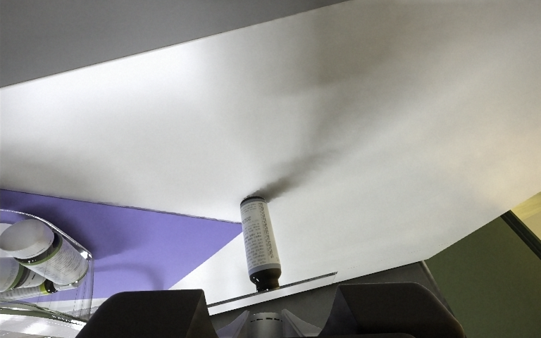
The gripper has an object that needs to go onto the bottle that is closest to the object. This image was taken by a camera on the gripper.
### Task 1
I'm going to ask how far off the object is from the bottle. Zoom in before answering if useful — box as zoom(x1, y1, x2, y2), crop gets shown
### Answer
zoom(210, 238, 310, 338)
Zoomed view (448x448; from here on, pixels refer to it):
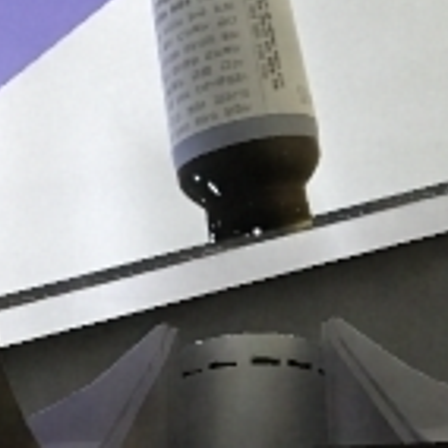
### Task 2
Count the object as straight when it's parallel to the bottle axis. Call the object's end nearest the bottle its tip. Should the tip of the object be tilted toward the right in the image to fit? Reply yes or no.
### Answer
no
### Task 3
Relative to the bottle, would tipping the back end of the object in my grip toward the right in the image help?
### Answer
Yes
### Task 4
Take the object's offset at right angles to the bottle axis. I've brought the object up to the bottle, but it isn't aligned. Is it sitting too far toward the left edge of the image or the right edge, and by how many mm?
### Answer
The left edge, 5 mm
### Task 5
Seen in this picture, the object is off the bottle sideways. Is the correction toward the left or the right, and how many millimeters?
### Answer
Toward the right, 5 mm
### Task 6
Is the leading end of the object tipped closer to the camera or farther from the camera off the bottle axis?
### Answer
Farther
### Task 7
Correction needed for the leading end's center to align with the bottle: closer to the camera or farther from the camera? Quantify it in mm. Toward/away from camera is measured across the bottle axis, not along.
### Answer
Unclear from this view: somewhere between 7 mm closer and 5 mm farther. I'd look again from closer, or from another side.
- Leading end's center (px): [250, 355]
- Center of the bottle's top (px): [261, 232]
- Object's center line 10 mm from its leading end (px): [251, 442]
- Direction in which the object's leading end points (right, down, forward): [-0.03, -0.67, 0.74]
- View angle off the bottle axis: 81.0°
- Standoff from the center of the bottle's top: 15 mm
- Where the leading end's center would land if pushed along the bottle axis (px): [231, 237]
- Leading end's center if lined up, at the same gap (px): [281, 348]
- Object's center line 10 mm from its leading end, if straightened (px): [264, 442]
